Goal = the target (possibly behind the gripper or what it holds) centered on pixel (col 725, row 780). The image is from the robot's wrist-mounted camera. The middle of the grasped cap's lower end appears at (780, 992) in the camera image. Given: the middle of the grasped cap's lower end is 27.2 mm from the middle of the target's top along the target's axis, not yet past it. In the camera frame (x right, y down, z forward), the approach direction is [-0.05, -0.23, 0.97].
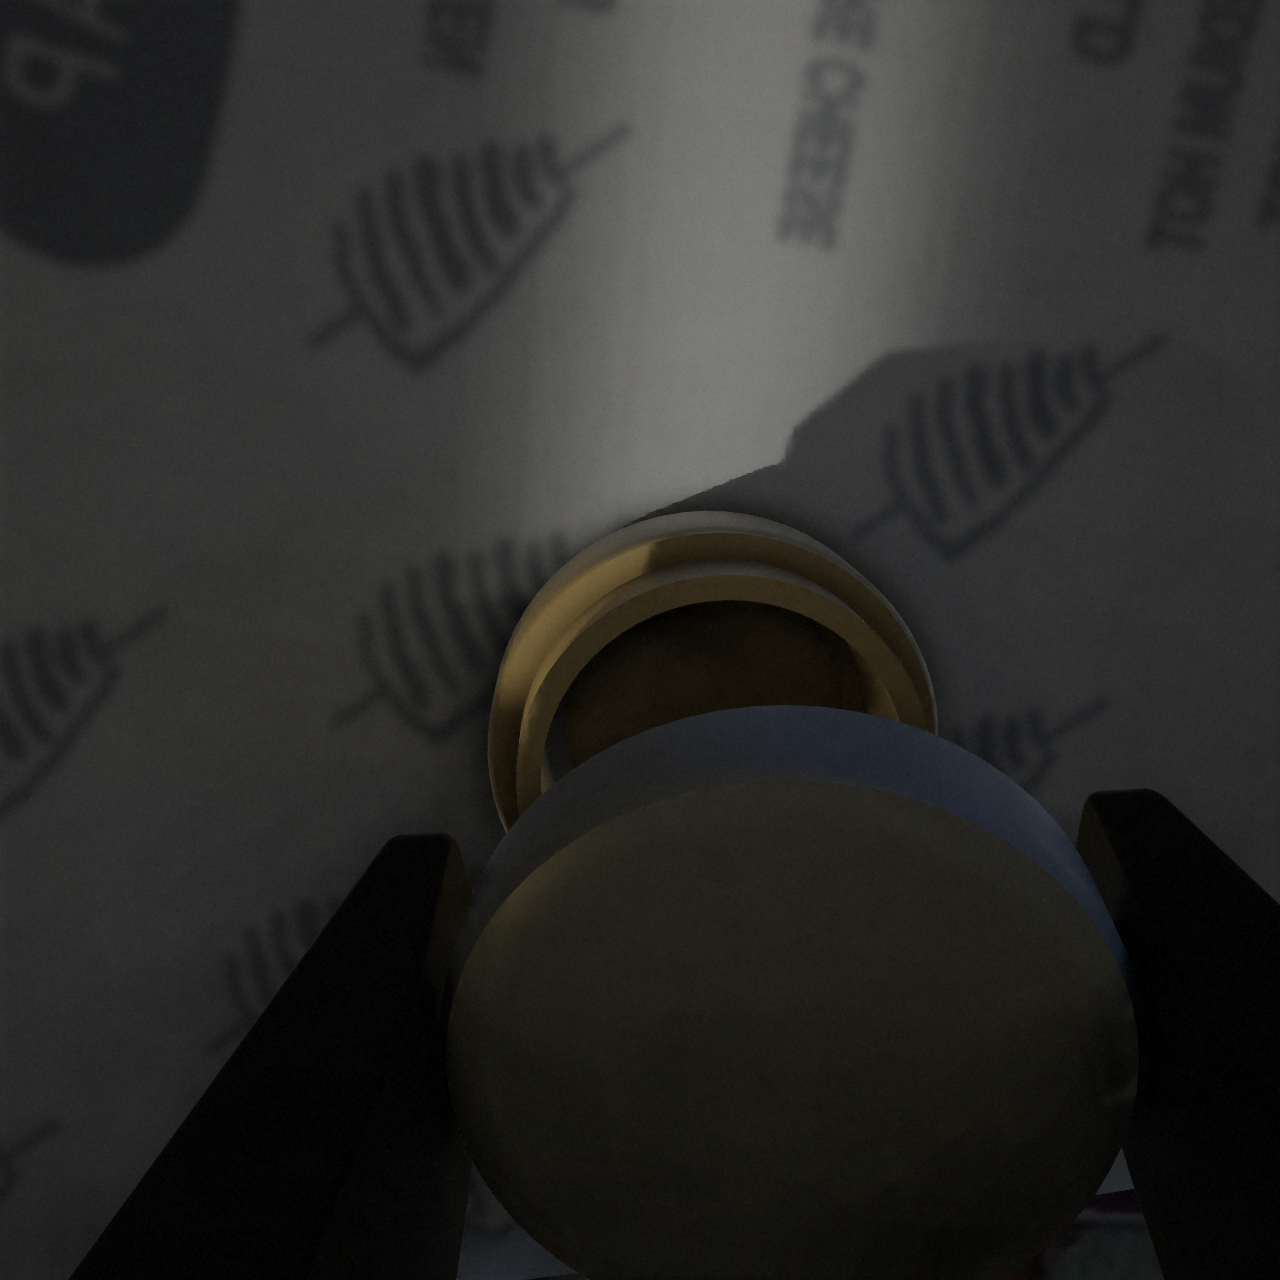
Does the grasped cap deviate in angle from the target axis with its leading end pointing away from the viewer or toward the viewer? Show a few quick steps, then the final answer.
Leading end at (780, 992)
10 mm back along its center line: (787, 1108)
If it were straight, that would be at (809, 1084)
The difference has a component of 18.0 px away from the viewer
At about 16.42 px/mm, that's 18.0 / 16.42 = 1.1 mm
Its rear end leans asin(1.1 / 10) = 6° that way, so its leading end points toward the viewer
=> Toward

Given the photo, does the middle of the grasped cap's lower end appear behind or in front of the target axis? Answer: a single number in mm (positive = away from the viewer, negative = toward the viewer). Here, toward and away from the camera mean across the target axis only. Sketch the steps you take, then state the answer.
Leading end at (780, 992), target at (725, 780)
Gap along the axis ≈ 27.2 mm
Pushed straight on, it lands at (728, 827)
Its miss has a component of 45.4 px away from the viewer
Scale that way ≈ 11.61 px/mm
Offset = 45.4 / 11.61 = 3.9 mm
=> 3.9

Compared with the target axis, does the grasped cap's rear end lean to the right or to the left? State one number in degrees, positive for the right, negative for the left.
-9

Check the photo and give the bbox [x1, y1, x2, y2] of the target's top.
[515, 575, 931, 971]

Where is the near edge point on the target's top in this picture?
(661, 584)

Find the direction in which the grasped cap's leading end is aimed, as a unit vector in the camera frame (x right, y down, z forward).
[0.06, -0.38, 0.92]

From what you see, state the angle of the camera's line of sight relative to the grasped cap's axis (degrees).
37°

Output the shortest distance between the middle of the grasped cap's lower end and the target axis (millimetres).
4.0 mm
